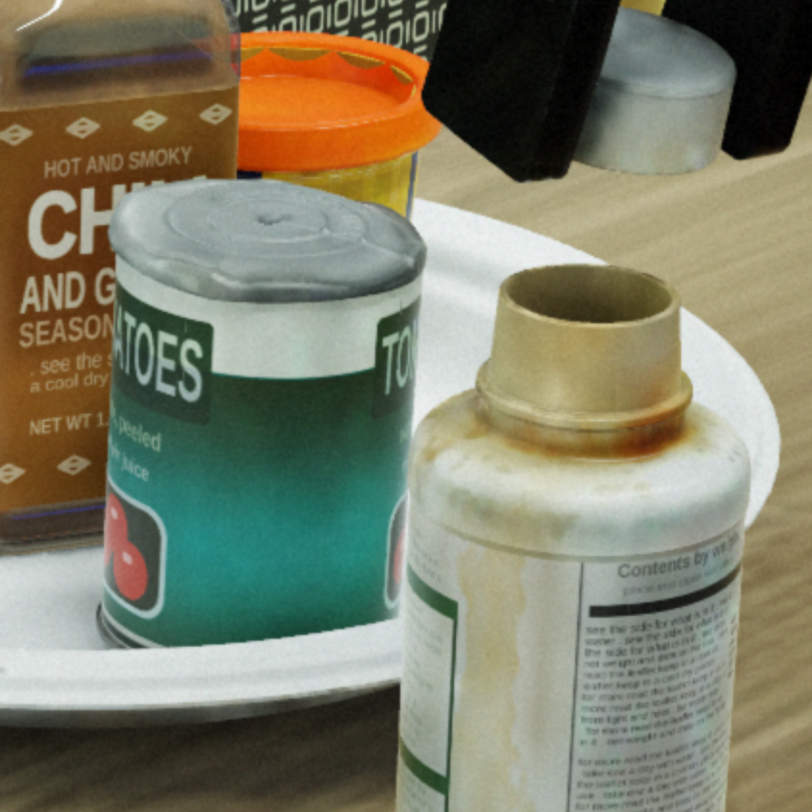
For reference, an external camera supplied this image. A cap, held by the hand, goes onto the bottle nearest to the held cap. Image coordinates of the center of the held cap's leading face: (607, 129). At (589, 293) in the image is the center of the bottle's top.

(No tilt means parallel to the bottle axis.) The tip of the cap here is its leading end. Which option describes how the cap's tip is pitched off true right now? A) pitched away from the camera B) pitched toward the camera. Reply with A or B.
A
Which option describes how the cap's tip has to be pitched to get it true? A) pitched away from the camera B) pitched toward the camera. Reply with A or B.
B
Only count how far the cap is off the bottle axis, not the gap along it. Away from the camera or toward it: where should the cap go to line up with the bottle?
Toward it
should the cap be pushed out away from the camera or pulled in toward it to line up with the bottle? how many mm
pulled in toward the camera, 9 mm
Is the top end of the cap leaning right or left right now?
Right
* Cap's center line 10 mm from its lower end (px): (626, 55)
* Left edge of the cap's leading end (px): (496, 105)
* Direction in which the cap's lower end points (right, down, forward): [-0.20, 0.87, 0.44]
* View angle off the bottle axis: 69.6°
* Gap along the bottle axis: 18 mm
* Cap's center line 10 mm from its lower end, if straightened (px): (612, 51)
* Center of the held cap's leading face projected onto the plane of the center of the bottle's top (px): (598, 269)
